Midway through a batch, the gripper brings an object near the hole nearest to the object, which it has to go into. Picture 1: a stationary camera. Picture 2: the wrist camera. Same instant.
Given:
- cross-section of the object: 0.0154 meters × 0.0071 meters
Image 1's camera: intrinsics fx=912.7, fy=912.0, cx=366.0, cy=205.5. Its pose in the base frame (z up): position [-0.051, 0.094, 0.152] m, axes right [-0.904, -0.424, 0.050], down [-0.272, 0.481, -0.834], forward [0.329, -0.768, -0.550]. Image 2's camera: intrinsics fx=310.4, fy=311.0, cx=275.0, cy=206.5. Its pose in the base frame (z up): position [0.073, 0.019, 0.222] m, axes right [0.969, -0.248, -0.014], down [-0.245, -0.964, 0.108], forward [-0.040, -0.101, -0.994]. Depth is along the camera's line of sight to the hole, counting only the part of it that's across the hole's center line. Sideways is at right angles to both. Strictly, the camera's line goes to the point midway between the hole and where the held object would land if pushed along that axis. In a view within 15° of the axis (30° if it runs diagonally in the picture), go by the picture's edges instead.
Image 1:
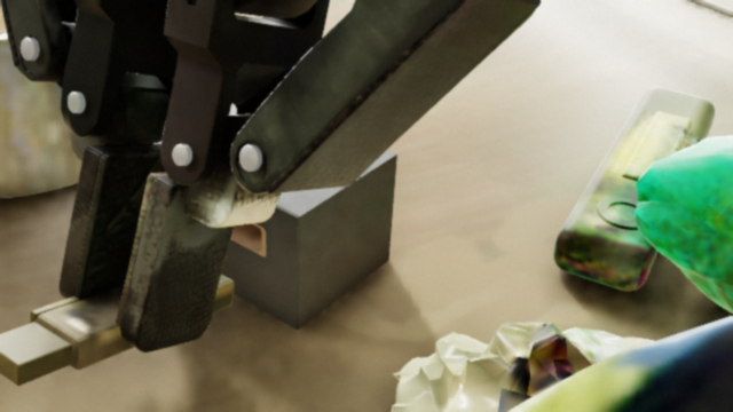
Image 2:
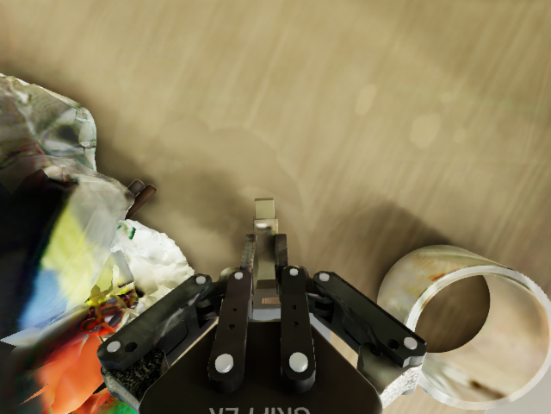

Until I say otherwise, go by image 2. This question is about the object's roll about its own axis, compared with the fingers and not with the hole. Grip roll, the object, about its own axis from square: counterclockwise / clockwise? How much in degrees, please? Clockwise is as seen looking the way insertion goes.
counterclockwise, 3°

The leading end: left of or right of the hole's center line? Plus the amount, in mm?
left, 4.8 mm

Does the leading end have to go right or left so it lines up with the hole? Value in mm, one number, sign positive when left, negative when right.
-4.8

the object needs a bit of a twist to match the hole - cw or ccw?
cw

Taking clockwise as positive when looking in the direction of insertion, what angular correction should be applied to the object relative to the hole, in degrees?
3°

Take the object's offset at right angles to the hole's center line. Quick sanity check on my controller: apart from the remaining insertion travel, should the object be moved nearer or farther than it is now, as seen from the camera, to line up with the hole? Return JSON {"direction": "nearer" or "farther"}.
{"direction": "nearer"}

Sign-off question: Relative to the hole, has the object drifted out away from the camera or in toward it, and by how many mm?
Out away from the camera, 5.5 mm

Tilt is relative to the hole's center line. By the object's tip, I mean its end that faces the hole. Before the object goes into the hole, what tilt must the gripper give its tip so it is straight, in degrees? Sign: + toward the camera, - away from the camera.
+13°

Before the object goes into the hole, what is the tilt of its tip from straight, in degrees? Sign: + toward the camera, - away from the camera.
-13°
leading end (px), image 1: (211, 280)
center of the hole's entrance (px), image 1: (237, 228)
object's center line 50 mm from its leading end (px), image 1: (26, 351)
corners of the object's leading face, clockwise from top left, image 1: (190, 256), (236, 279), (233, 306), (187, 282)
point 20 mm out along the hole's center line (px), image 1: (177, 265)
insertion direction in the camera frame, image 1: [0.60, -0.41, 0.68]
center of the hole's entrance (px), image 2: (276, 300)
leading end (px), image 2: (268, 277)
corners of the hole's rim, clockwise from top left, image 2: (264, 298), (287, 297), (288, 302), (263, 303)
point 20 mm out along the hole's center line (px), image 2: (274, 271)
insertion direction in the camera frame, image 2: [0.04, 0.99, 0.11]
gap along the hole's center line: 14.2 mm
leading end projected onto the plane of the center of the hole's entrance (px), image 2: (268, 297)
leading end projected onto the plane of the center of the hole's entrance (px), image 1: (253, 254)
